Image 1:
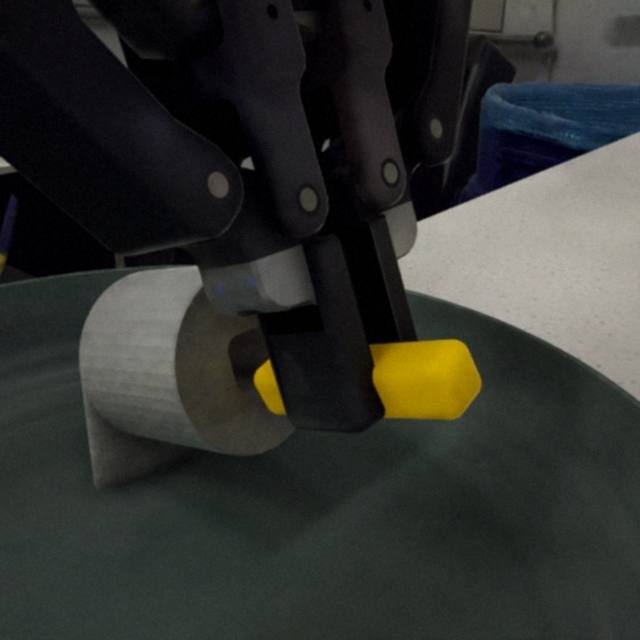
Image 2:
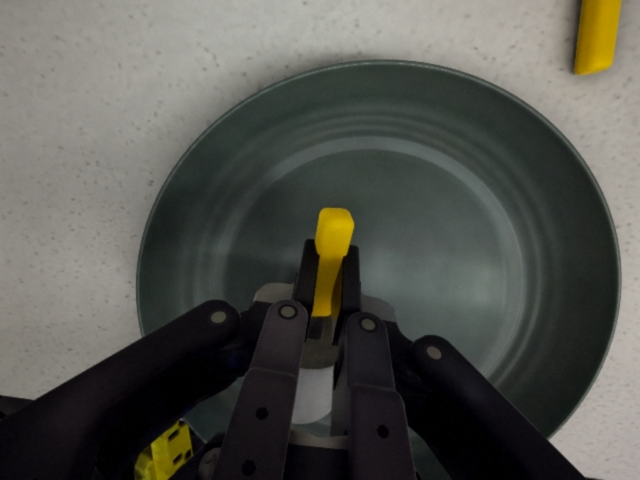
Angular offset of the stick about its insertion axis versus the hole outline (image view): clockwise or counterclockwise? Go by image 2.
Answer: counterclockwise

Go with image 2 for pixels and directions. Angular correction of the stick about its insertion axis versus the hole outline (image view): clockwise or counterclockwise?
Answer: clockwise

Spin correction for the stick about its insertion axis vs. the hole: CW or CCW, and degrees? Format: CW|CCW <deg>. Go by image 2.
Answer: CW 14

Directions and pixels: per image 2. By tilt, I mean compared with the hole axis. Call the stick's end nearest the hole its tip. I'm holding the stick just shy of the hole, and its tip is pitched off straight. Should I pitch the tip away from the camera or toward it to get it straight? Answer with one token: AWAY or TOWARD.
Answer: TOWARD

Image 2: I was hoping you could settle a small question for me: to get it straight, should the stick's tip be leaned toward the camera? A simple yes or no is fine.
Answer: Yes

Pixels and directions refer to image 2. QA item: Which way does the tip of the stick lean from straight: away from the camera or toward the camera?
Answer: The tip leans 4° away from the camera.

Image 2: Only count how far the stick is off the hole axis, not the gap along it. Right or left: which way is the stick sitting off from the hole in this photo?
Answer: right

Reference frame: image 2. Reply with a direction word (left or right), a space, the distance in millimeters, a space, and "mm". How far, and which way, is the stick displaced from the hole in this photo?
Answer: right 2.2 mm

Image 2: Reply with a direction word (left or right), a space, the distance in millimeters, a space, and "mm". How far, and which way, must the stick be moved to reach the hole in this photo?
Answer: left 2.2 mm

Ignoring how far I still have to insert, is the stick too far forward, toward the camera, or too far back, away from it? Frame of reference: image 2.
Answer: It's too far back.

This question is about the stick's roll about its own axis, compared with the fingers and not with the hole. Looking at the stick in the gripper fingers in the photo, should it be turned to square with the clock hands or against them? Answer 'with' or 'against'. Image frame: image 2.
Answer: with

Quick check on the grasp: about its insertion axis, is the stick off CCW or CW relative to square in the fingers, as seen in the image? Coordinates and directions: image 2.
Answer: CCW
